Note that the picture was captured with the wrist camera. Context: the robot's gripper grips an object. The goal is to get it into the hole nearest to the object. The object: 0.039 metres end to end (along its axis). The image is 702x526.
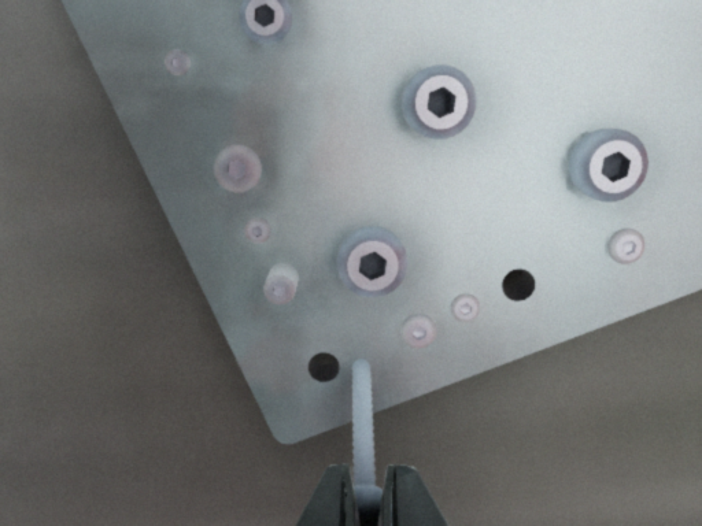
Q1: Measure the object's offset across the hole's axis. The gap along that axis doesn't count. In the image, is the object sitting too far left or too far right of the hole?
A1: Right
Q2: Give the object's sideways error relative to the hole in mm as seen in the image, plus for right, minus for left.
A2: +7.1 mm
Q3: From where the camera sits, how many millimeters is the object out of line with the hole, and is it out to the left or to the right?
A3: 7.1 mm, to the right
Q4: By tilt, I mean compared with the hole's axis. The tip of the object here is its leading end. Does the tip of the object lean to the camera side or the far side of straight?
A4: It leans to the camera side, by 13°.
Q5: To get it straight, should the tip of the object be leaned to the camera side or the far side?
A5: Lean it 13° to the far side.
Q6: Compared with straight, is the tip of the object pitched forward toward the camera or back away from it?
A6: The tip is pitched forward toward the camera.
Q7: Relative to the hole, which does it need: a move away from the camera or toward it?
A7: away
